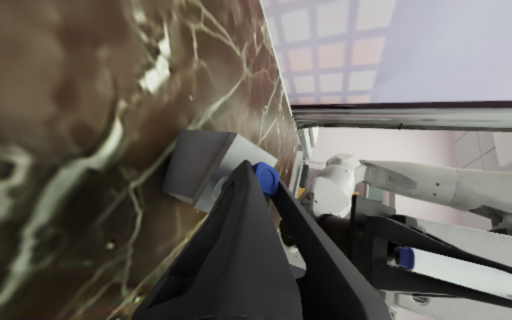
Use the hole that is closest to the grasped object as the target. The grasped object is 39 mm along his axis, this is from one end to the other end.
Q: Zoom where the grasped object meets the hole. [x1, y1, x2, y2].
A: [160, 140, 290, 270]
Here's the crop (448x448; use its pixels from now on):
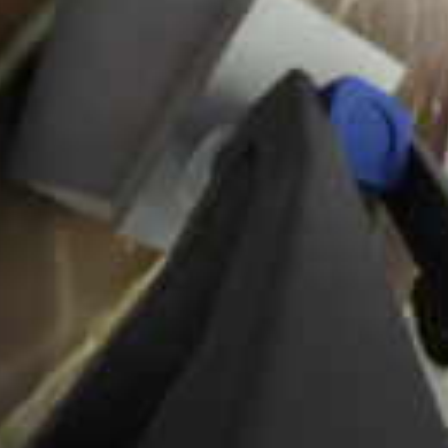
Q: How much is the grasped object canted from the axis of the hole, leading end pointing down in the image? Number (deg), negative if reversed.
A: 26
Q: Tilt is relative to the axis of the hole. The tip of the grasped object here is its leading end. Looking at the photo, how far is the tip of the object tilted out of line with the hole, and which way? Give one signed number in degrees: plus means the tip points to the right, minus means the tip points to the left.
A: -18°
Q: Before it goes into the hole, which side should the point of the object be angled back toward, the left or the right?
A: It should be angled back toward the right.
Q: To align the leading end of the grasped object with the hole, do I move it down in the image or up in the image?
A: down
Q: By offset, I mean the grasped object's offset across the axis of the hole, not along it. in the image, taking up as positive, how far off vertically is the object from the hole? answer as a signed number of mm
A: +3 mm
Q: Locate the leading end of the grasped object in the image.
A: (246, 176)
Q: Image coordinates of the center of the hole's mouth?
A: (237, 177)
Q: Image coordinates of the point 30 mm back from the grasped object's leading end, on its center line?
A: (334, 144)
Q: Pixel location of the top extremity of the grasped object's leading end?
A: (235, 137)
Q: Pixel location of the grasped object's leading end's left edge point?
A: (210, 179)
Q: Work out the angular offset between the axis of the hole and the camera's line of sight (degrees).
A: 24°
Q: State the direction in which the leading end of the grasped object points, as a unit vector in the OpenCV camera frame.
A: [-0.58, 0.30, 0.75]
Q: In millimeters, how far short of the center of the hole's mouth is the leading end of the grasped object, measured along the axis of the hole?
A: 7 mm
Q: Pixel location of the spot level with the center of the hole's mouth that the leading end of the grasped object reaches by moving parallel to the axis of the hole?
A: (238, 164)
